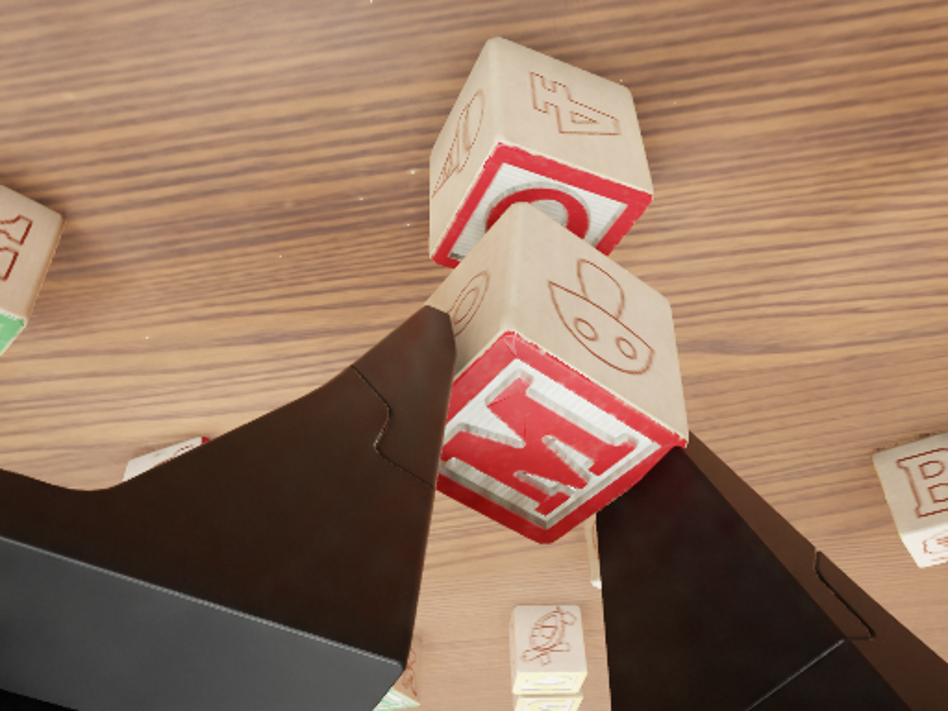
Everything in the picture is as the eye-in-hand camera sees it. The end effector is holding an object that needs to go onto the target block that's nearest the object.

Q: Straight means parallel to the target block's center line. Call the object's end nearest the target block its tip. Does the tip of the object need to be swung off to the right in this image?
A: No.

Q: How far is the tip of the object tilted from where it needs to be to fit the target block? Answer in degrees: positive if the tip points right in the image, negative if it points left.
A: +5°

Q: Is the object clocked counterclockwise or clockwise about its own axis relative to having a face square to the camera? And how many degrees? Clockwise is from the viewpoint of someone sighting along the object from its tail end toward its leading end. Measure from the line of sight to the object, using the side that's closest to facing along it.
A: 36 deg clockwise

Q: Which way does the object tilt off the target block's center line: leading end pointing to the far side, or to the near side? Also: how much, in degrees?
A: 12 deg to the far side

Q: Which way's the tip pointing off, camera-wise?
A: Away from the camera.

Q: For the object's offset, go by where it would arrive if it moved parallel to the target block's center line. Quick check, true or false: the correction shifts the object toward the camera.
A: False

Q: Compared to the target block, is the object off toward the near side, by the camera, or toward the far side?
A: Toward the near side, 2 mm.

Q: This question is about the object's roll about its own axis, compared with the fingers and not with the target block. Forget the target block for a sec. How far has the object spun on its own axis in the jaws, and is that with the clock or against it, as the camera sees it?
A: 10 degrees with the clock

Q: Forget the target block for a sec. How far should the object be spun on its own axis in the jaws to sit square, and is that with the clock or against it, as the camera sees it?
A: 10 degrees against the clock

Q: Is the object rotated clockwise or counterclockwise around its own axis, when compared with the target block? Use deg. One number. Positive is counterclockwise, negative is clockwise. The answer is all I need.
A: -11

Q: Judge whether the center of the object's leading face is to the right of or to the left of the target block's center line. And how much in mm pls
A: 2 mm left
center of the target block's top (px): (538, 230)
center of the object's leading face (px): (536, 311)
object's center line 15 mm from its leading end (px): (533, 375)
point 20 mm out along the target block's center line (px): (547, 319)
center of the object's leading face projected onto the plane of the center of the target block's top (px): (528, 223)
